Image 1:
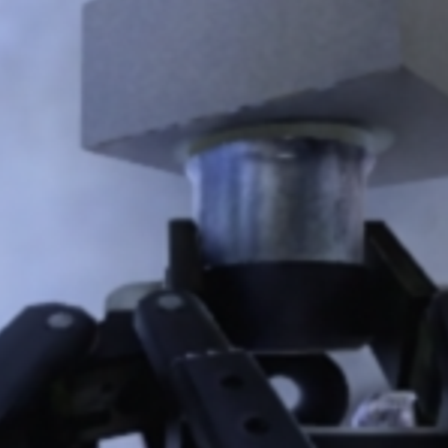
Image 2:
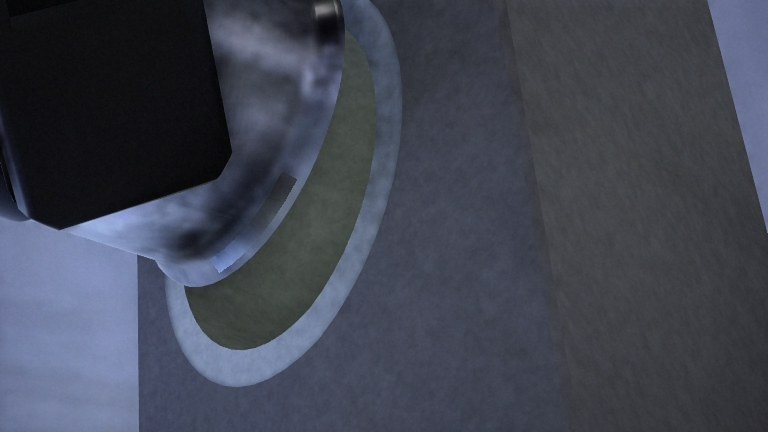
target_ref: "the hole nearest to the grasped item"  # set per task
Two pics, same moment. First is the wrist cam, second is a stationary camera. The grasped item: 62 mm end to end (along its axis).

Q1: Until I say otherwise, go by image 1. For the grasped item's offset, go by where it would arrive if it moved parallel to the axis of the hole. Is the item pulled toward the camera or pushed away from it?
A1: pulled
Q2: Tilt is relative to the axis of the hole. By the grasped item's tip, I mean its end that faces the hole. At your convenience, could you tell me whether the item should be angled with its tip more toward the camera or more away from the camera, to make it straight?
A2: Toward
